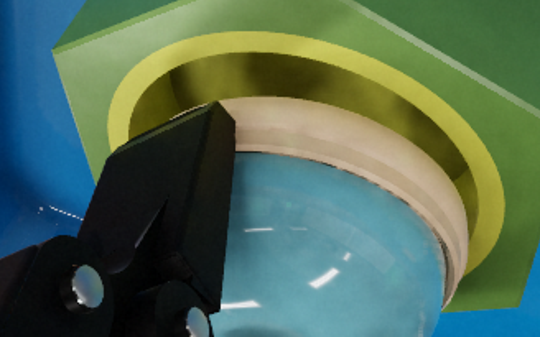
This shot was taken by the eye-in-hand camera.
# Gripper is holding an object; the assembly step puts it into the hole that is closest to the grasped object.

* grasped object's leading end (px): (296,209)
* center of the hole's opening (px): (294,186)
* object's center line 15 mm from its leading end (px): (282,273)
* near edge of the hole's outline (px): (331,64)
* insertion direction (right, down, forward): [0.28, -0.67, 0.68]
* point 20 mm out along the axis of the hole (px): (267,270)
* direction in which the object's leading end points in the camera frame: [0.22, -0.69, 0.69]
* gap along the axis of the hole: 2 mm
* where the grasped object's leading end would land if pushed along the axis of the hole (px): (299,199)
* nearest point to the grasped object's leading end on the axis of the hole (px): (291,195)
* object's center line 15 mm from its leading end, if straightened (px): (277,271)
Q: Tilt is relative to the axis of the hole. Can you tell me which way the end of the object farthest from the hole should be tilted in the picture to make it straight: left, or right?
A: Left
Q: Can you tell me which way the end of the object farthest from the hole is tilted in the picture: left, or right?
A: Right
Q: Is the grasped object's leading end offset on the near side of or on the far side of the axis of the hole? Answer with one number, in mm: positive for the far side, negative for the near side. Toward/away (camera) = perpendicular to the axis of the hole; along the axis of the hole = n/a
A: 4
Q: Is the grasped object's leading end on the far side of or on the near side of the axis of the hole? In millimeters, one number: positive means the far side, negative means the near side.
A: 4
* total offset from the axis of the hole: 4 mm
